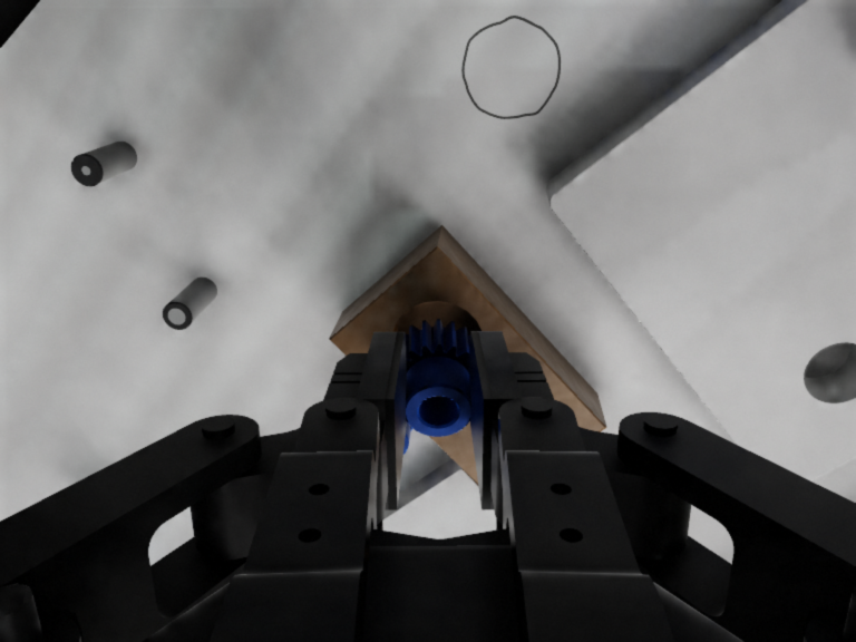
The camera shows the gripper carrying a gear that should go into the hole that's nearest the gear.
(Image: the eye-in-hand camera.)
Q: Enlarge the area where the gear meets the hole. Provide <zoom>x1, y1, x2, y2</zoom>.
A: <zoom>320, 270, 530, 480</zoom>
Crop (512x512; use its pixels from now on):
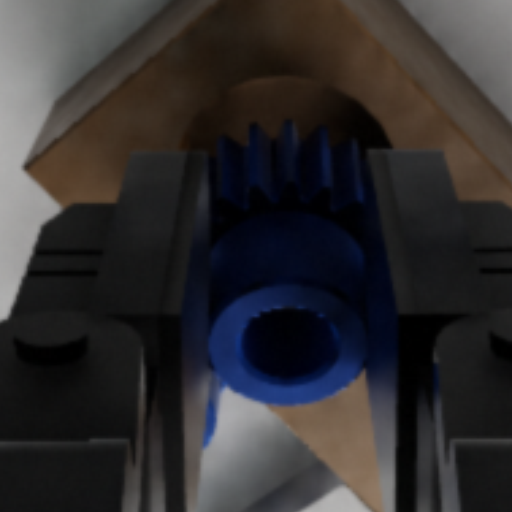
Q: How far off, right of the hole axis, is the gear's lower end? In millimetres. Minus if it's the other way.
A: 0.3
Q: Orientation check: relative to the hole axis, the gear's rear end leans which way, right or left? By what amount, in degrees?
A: 6.3° right
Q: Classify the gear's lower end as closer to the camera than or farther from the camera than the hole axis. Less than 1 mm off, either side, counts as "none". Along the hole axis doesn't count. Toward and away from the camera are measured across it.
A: none
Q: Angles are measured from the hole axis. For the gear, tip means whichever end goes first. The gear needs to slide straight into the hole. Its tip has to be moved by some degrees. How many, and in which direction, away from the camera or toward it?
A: 9.8 degrees, away from the camera.
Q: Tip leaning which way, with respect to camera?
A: Toward the camera.
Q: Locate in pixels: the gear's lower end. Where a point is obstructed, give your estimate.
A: (283, 210)
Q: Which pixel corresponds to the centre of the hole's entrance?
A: (286, 181)
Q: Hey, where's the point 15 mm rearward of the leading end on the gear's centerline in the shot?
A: (286, 307)
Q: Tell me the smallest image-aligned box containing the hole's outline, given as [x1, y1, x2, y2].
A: [174, 76, 398, 281]
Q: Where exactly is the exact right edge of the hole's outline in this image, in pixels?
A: (398, 199)
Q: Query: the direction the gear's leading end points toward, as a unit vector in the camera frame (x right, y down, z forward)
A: [-0.01, -0.56, 0.83]
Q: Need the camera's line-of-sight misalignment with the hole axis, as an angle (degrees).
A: 25.5
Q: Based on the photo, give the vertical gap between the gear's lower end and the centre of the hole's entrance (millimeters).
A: 5.8
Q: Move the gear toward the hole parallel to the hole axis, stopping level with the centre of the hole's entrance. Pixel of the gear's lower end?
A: (287, 186)
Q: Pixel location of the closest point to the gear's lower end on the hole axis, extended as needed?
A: (282, 206)
